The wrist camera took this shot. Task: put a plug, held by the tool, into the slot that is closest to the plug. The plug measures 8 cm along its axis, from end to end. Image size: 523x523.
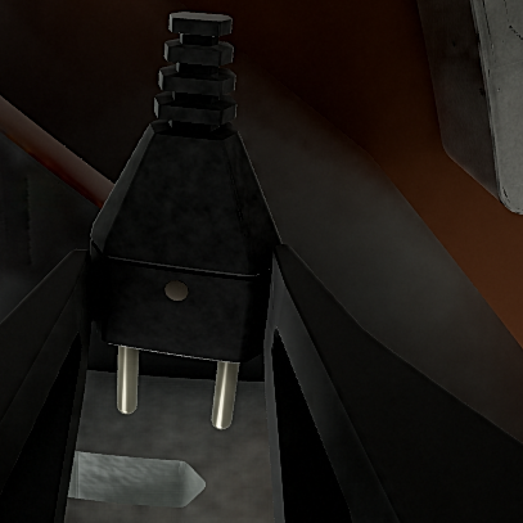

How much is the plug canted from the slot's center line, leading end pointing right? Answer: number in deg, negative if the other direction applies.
1
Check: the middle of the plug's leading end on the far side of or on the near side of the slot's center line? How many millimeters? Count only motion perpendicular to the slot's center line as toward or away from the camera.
2.5 mm to the near side
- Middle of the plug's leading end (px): [173, 420]
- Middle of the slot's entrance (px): [125, 479]
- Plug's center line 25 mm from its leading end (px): [180, 320]
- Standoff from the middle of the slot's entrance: 22.1 mm
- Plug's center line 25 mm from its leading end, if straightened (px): [182, 320]
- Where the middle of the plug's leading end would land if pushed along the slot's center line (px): [166, 490]
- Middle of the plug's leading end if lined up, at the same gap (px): [129, 408]
